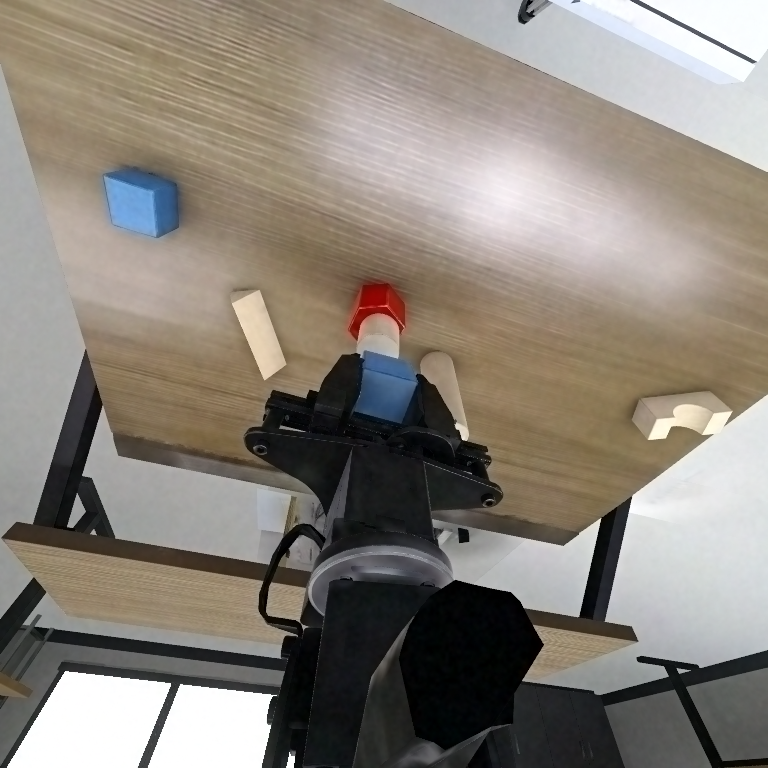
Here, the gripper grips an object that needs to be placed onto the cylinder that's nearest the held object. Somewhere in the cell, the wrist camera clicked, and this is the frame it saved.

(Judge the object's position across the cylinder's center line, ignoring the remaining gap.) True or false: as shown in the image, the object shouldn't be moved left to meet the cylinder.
False
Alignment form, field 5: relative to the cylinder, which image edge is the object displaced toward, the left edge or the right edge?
Right edge
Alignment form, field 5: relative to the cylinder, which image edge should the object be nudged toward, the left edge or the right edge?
Left edge
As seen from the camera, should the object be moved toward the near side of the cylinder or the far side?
far
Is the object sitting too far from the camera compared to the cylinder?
No
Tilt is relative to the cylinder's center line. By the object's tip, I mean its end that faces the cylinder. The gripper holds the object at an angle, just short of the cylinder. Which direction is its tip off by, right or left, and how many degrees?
Left, 3.3 degrees
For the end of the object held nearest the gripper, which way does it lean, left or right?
right
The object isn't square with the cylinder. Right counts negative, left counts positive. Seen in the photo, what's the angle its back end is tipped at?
-3.3°
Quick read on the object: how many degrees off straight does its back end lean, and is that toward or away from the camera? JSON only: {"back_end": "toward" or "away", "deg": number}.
{"back_end": "toward", "deg": 14.7}
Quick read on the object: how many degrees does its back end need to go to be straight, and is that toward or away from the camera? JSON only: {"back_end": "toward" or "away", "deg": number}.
{"back_end": "away", "deg": 14.7}
